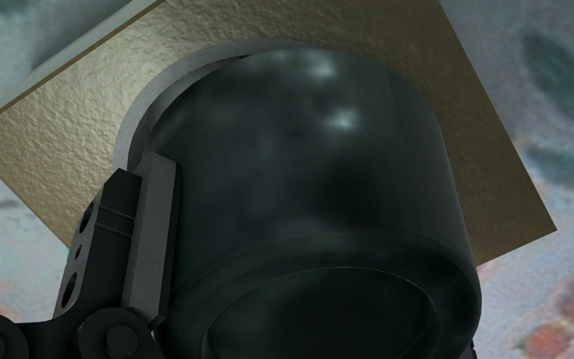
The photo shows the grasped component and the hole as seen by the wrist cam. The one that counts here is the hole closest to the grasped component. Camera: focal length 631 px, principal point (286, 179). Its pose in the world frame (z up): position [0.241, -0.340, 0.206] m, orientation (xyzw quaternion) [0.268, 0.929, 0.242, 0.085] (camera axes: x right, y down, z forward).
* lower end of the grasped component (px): (294, 182)
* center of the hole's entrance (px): (265, 188)
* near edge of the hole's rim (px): (274, 54)
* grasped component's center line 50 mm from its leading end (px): (322, 348)
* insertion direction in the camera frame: [0.03, -0.49, 0.87]
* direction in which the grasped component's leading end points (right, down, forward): [-0.10, -0.65, 0.75]
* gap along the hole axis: 13.4 mm
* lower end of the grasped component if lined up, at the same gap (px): (263, 214)
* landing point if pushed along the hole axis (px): (295, 158)

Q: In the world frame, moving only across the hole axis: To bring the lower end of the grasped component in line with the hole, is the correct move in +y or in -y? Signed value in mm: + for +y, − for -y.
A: +3.8

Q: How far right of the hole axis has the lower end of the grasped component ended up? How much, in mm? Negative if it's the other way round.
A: +7.6

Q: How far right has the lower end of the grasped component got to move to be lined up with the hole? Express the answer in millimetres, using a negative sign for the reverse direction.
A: -7.6

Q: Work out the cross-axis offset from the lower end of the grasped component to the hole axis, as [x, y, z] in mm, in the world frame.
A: [12.2, 3.8, 0.0]

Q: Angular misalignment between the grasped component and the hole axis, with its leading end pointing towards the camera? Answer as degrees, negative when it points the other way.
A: +11

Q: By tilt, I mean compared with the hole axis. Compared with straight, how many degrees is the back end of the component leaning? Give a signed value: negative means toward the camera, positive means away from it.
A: +11°

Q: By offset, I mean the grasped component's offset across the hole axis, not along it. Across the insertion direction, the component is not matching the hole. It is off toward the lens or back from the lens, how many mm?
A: Toward the lens, 10.3 mm.

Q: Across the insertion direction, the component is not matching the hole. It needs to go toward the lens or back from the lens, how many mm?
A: Back from the lens, 10.3 mm.

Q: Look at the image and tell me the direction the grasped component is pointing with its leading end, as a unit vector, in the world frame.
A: [0.00, -0.23, -0.97]

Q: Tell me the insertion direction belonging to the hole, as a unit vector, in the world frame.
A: [0.00, 0.00, -1.00]
